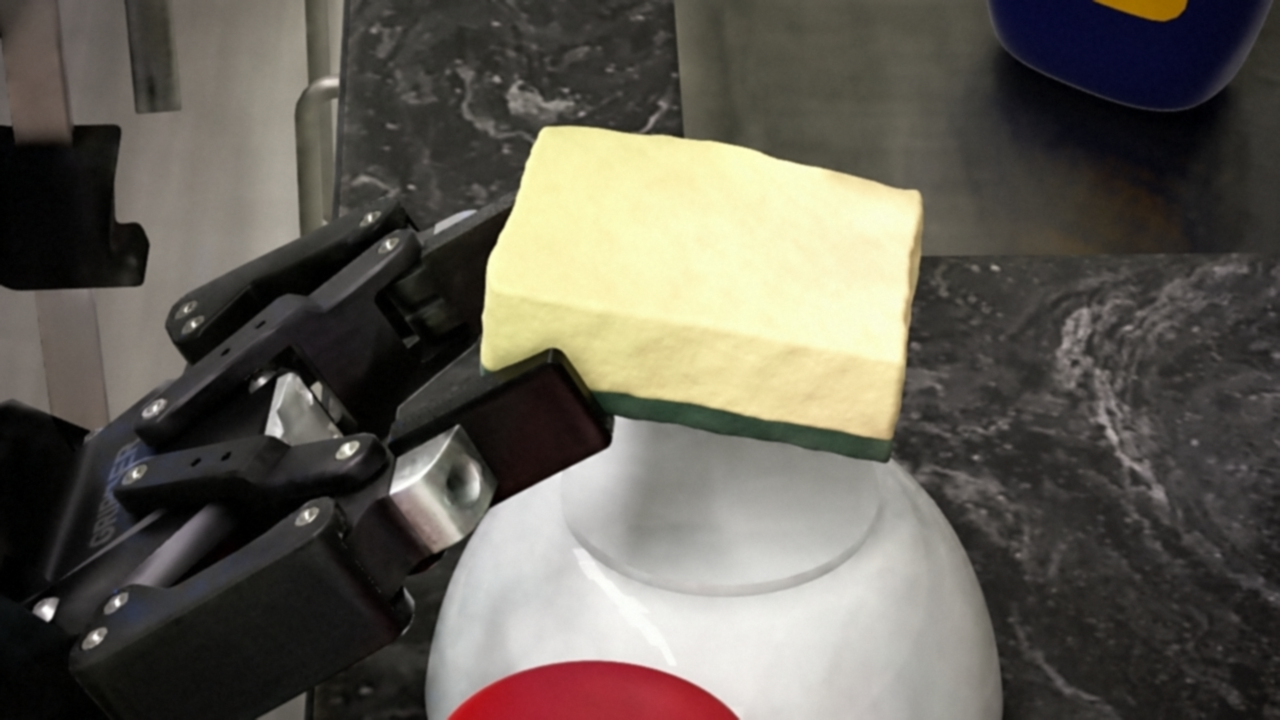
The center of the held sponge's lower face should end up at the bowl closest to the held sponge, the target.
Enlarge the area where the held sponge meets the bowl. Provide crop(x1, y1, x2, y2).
crop(340, 60, 1000, 720)
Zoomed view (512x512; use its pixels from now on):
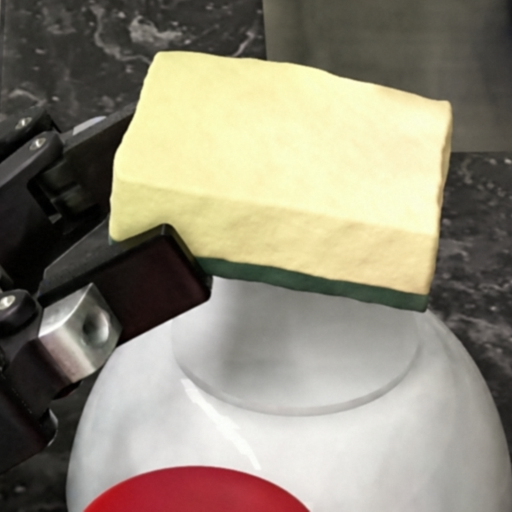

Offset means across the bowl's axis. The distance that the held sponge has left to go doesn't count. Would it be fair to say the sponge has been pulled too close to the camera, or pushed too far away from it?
pulled
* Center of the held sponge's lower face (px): (280, 214)

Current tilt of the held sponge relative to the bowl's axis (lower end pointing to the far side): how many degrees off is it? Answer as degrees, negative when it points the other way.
-4

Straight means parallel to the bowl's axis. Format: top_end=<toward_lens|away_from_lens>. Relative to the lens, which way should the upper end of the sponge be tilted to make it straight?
top_end=toward_lens
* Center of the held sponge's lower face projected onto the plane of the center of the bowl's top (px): (277, 336)
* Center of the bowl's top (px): (294, 330)
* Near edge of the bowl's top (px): (293, 409)

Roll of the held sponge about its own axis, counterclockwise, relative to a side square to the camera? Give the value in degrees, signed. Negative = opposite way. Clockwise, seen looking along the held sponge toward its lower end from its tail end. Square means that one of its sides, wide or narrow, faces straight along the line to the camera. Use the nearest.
-2
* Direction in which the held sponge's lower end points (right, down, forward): [-0.13, 0.84, 0.52]

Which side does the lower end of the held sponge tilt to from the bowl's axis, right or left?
Left

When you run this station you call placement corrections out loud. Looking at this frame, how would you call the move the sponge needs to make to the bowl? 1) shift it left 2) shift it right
2

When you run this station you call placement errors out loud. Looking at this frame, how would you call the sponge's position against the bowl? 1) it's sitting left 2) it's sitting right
1
